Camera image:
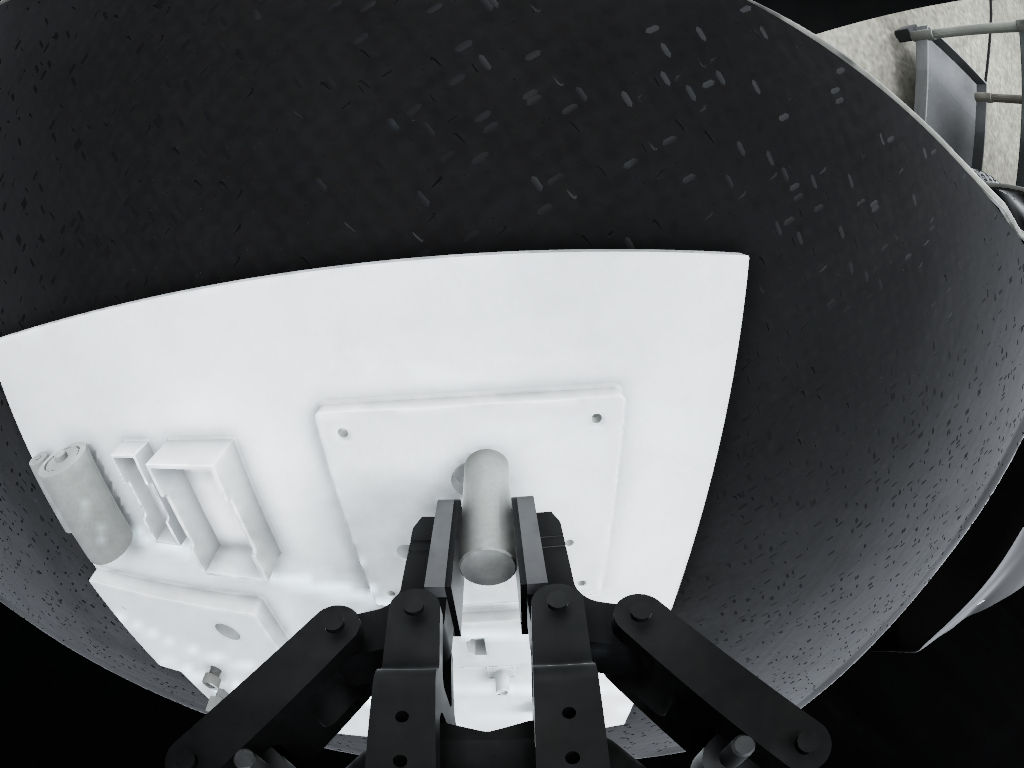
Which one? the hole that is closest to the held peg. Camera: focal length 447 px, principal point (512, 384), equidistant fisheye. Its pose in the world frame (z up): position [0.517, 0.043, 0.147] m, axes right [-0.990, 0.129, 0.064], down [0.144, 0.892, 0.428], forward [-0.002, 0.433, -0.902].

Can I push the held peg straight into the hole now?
Not yet. Shift the held peg 5 mm left and 7 mm farther from the camera. Then guide it straight in.
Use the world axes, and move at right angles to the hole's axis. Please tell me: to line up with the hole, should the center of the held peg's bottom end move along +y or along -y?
+y
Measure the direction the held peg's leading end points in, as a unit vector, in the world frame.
[-0.01, 0.02, -1.00]
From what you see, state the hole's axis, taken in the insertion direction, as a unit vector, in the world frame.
[0.00, 0.00, -1.00]
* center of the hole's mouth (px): (474, 480)
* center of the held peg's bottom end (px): (486, 466)
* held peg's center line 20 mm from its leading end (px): (487, 501)
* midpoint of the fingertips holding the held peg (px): (487, 535)
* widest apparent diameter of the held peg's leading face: 44 px
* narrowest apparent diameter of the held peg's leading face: 36 px
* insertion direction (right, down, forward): [-0.06, -0.43, 0.90]
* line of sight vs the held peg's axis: 35°
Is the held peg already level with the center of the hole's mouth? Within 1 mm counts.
yes
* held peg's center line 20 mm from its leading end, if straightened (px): (487, 502)
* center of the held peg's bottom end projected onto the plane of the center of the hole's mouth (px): (486, 465)
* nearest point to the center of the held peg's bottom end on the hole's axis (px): (474, 481)
